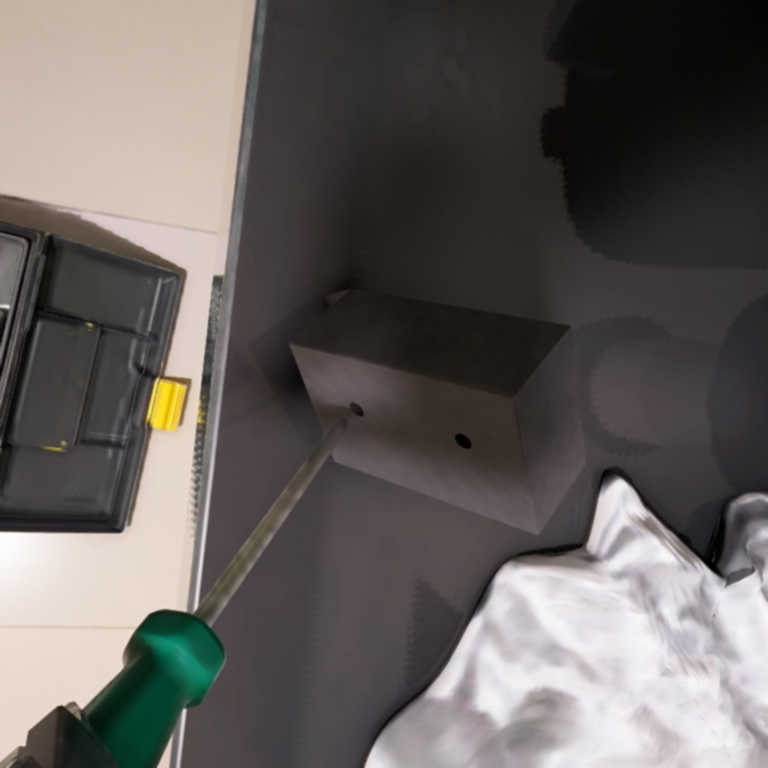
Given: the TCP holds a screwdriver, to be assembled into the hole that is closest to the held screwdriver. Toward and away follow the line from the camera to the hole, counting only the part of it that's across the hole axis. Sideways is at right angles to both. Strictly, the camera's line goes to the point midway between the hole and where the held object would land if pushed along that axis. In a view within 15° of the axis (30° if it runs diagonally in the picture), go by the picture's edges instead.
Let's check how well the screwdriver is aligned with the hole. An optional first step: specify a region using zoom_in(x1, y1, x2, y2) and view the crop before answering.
zoom_in(260, 360, 400, 500)
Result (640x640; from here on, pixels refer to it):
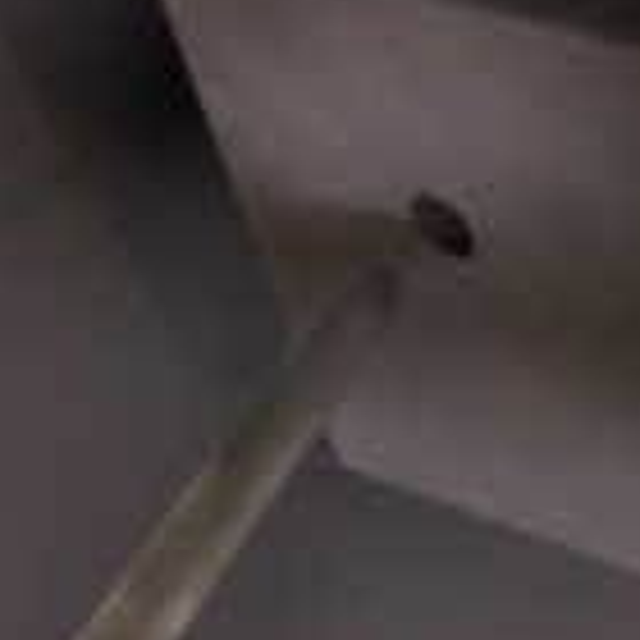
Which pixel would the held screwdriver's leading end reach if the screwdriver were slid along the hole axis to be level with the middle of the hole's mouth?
[440, 224]
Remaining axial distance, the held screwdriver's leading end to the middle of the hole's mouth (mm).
7 mm
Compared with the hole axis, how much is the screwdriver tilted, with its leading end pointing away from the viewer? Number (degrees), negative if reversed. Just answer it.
+28
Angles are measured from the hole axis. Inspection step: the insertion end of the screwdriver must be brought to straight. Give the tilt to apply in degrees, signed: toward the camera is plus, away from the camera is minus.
28°
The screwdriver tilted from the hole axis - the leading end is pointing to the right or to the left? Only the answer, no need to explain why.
left
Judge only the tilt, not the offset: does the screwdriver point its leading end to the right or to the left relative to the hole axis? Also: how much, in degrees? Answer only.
5° left
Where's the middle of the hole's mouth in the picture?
[442, 226]
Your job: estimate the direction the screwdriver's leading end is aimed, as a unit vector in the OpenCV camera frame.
[0.27, -0.40, 0.88]
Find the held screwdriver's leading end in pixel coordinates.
[380, 284]
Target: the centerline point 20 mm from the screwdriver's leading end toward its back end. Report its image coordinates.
[282, 424]
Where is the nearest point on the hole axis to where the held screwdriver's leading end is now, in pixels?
[382, 286]
